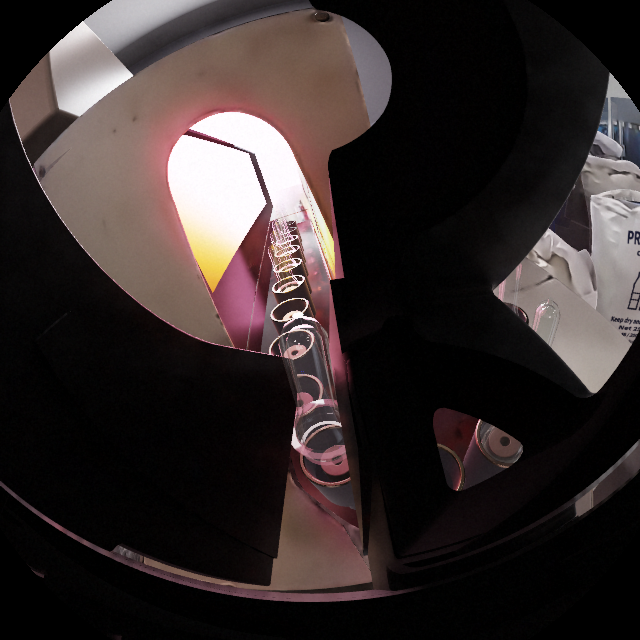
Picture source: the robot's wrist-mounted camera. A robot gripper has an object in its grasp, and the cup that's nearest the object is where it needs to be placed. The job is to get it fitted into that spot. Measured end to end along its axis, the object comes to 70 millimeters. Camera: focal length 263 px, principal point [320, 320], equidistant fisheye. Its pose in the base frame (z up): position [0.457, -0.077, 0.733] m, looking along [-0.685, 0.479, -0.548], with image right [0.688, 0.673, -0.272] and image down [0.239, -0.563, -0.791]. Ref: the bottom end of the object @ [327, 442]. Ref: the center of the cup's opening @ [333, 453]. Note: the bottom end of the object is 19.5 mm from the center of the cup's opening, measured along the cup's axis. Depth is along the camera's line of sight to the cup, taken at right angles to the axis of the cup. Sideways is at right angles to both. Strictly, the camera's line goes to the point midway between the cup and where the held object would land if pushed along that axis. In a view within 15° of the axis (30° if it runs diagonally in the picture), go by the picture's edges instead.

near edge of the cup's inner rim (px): [347, 478]
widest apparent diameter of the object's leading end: 54 px
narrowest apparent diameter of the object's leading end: 44 px
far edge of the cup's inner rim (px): [320, 431]
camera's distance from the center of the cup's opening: 14.6 cm
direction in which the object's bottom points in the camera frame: [0.14, 0.83, 0.53]
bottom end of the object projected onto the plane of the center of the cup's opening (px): [336, 458]
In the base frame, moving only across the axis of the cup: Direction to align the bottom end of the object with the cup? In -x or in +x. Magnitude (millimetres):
3.4 mm -x
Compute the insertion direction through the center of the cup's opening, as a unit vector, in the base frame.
[0.00, 0.00, -1.00]
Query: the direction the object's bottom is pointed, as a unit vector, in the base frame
[-0.07, -0.12, -0.99]
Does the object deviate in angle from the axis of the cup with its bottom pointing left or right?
left
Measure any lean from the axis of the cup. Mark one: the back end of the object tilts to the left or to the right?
right
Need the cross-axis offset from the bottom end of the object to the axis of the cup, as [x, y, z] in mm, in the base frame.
[-3.4, 1.3, 0.0]
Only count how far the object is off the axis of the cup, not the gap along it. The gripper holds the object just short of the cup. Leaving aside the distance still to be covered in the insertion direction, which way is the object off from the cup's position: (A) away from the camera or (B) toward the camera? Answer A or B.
B
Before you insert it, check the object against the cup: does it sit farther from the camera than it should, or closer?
Closer
